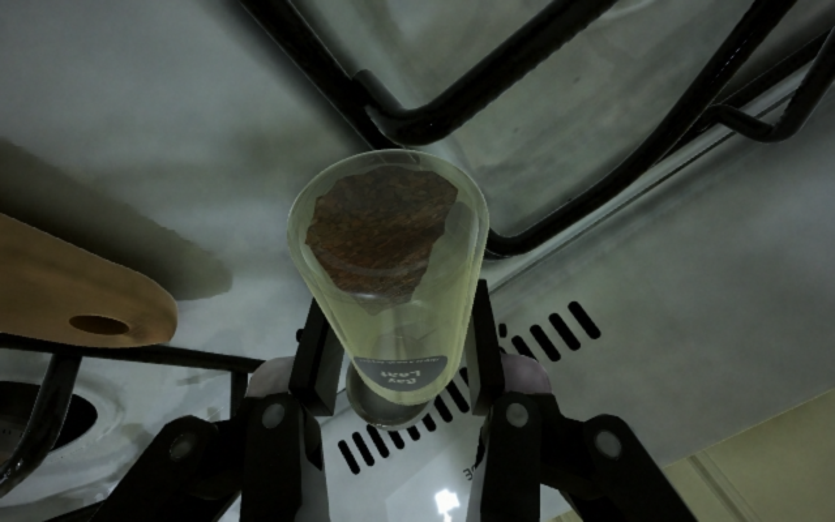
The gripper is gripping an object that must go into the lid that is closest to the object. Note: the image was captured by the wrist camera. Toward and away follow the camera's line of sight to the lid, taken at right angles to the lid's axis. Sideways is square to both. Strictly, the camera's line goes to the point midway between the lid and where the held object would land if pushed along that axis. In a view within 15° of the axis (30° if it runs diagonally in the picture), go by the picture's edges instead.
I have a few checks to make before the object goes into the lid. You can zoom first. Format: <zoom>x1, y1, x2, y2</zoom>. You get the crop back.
<zoom>190, 120, 550, 480</zoom>
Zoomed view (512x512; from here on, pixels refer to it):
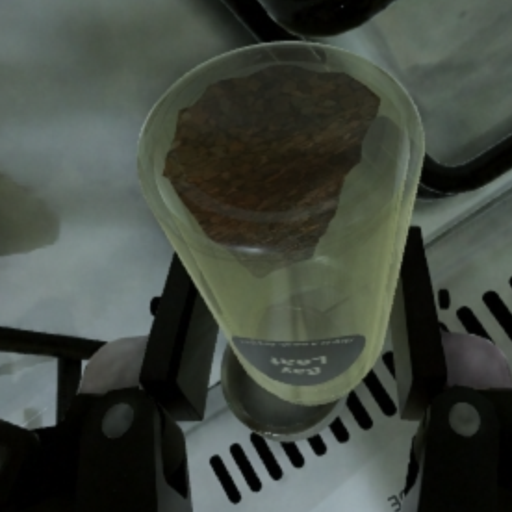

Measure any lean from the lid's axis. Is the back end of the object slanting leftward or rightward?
It slants rightward.
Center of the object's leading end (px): (311, 338)
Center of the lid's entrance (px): (283, 363)
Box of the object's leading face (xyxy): [249, 281, 374, 405]
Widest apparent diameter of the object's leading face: 126 px
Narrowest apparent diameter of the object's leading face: 123 px
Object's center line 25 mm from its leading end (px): (306, 305)
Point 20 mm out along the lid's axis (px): (271, 344)
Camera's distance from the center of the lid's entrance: 16.5 cm
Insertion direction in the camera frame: [0.12, 0.57, 0.81]
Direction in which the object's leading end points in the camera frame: [0.04, 0.58, 0.81]
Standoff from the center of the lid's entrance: 17.0 mm
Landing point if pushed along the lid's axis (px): (318, 355)
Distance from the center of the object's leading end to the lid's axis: 11.9 mm
